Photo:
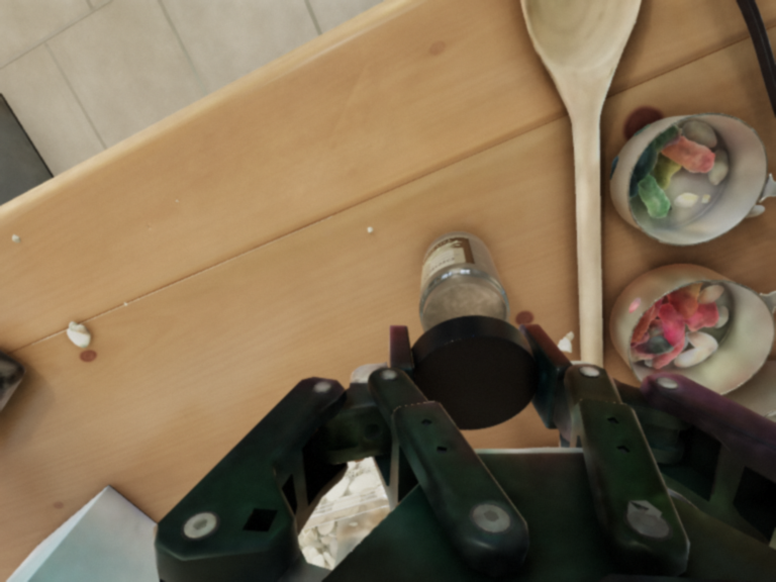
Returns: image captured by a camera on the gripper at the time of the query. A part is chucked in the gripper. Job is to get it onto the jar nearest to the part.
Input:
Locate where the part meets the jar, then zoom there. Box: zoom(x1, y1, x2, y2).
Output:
zoom(340, 230, 600, 490)
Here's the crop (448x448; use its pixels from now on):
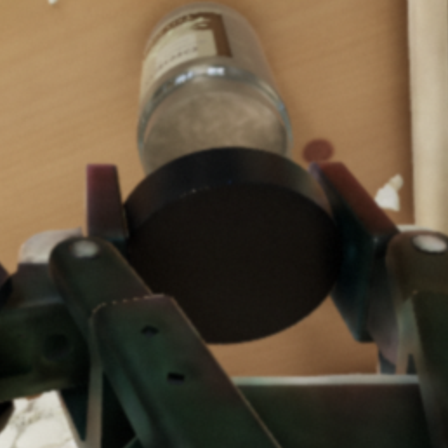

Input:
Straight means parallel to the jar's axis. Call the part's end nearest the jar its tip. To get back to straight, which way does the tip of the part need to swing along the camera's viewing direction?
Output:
Away from the camera

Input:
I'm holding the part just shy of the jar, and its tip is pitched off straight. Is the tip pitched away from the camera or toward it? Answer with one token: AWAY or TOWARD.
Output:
TOWARD

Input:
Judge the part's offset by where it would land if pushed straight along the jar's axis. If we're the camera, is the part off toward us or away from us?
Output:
away from us

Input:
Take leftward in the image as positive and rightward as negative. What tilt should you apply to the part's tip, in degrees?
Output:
-4°

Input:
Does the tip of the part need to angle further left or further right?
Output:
Further right
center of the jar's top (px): (216, 161)
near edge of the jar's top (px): (207, 91)
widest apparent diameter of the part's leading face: 216 px
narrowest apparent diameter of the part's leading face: 159 px
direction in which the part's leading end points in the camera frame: [0.00, -0.55, 0.84]
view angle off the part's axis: 43°
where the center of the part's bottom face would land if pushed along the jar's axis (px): (213, 166)
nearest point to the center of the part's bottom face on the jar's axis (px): (226, 227)
